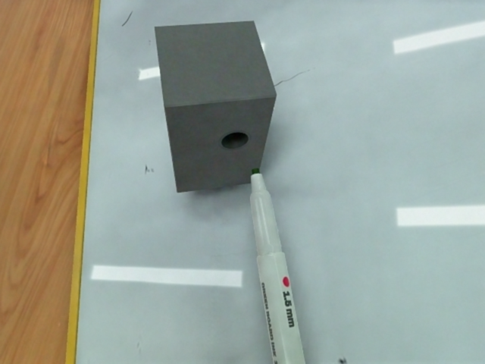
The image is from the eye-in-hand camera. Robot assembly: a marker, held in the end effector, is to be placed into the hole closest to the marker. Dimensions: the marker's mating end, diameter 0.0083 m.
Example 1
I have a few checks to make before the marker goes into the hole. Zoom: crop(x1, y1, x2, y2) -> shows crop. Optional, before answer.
crop(200, 110, 330, 240)
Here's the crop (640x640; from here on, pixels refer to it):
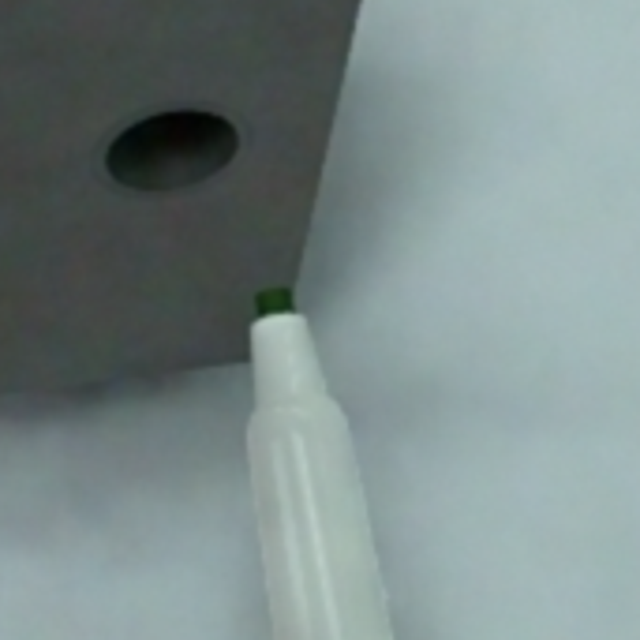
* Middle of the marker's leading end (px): x=273, y=295
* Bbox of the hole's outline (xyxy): [105, 110, 238, 191]
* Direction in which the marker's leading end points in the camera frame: [-0.15, -0.92, 0.35]
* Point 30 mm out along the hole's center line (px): x=248, y=491
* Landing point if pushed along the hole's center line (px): x=238, y=152
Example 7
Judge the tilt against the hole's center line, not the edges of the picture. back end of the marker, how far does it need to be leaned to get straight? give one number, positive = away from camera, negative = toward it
-7°
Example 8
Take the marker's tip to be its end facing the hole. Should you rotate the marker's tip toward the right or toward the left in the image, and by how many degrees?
Toward the left, 3°
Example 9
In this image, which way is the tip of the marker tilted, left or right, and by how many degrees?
Right, 3 degrees
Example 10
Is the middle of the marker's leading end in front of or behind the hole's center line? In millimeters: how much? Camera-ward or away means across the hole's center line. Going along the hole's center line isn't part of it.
2.2 mm behind
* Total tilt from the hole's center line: 8°
